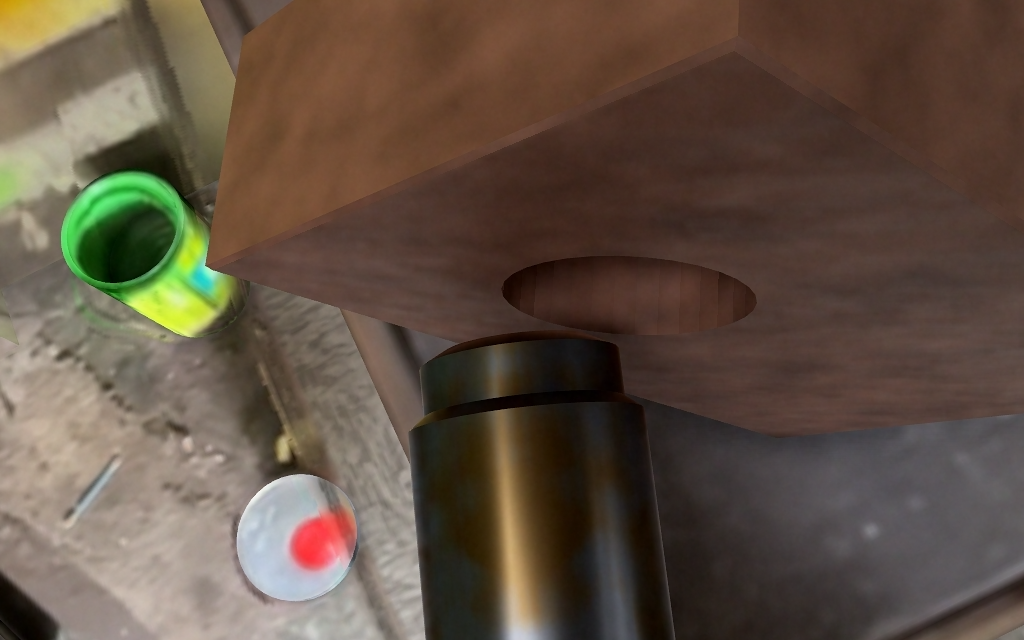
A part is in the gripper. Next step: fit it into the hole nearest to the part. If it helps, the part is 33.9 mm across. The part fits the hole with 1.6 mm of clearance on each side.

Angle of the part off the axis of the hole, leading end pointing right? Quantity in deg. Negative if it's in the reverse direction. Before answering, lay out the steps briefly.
Leading end at (517, 347)
30 mm back along its center line: (541, 557)
If it were straight, that would be at (500, 557)
The difference has a component of 39.6 px right
At about 7.21 px/mm, that's 39.6 / 7.21 = 5.5 mm
Its tail end leans asin(5.5 / 30) = 11° that way, so its leading end points left
Answer: -11
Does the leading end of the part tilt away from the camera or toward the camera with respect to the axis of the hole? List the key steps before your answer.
If it were straight, the part would be seen about 75° from end-on
It's seen about 79° from end-on
Its tail end leans 79 - 75 = 4° away from the camera, so its leading end points toward the camera
Answer: toward
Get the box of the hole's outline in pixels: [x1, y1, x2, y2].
[502, 255, 756, 334]
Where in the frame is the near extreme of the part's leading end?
(515, 328)
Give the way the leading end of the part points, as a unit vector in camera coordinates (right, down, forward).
[-0.11, -0.97, 0.21]
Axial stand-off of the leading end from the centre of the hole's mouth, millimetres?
8.4 mm
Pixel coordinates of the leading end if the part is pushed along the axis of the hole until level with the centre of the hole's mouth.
(522, 292)
